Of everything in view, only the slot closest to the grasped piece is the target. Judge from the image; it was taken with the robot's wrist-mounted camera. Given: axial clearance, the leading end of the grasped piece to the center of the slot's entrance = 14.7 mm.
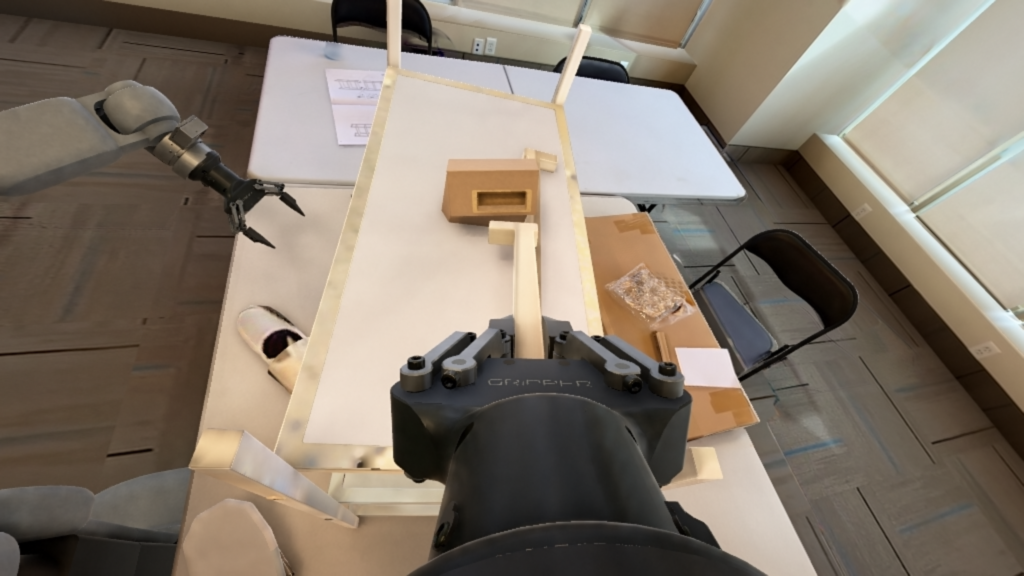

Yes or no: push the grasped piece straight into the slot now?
No. Swing the grasped piece's rear end 4° to the right and 4° further from the camera, pivoting on its leading end. Roll it 3° anticlockwise, as seen from its rear end. Move the grasped piece 6.4 mm to the left and 22.2 mm nearer to the camera. Then push it straight in.
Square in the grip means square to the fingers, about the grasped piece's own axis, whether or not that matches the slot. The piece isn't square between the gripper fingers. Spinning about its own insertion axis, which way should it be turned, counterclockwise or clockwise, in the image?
counterclockwise
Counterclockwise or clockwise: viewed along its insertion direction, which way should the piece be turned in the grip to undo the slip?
It should be turned counterclockwise in the grip.
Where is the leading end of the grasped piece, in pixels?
(513, 229)
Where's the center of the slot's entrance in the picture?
(502, 201)
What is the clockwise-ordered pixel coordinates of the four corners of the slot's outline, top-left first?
(476, 191), (527, 191), (526, 210), (477, 211)
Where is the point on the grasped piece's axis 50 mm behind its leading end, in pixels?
(512, 256)
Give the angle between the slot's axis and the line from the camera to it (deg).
24°
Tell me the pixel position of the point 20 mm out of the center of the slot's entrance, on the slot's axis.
(503, 210)
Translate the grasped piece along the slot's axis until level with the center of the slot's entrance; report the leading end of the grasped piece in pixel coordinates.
(511, 222)
